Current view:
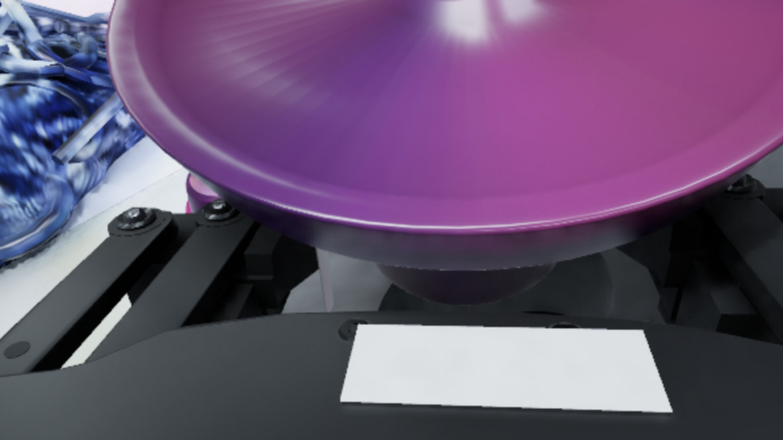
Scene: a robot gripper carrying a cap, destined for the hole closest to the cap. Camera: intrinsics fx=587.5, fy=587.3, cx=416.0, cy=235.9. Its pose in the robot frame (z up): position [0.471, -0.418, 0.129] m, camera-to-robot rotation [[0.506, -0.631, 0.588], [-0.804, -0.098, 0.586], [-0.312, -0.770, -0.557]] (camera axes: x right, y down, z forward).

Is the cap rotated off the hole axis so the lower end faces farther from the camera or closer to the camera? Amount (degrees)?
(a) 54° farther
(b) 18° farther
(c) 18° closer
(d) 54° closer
b
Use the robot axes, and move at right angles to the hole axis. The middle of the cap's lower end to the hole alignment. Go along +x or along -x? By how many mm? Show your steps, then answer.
Move right ≈ -0.6 mm, along [0.63, -0.78, 0.00]
Move farther from the camera ≈ -0.3 mm, along [0.78, 0.63, 0.00]
x: -0.6 × 0.63 + -0.3 × 0.78 = -0.6 mm
=> -x, 0.6 mm
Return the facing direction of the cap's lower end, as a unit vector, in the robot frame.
[0.11, 0.35, -0.93]
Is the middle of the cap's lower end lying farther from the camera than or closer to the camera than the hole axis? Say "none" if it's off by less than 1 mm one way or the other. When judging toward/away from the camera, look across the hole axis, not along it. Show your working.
Lower end at (463, 217), hole at (488, 298)
Gap along the axis ≈ 19.4 mm
Pushed straight in, it lands at (490, 296)
Its miss has a component of 1.1 px farther from the camera
Scale that way ≈ 3.48 px/mm
Offset = 1.1 / 3.48 = 0.3 mm
=> none
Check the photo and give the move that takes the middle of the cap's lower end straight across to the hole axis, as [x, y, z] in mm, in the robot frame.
[-0.6, 0.2, 0.0]
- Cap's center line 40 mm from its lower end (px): (462, 8)
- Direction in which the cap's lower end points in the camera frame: [0.07, 0.61, 0.79]
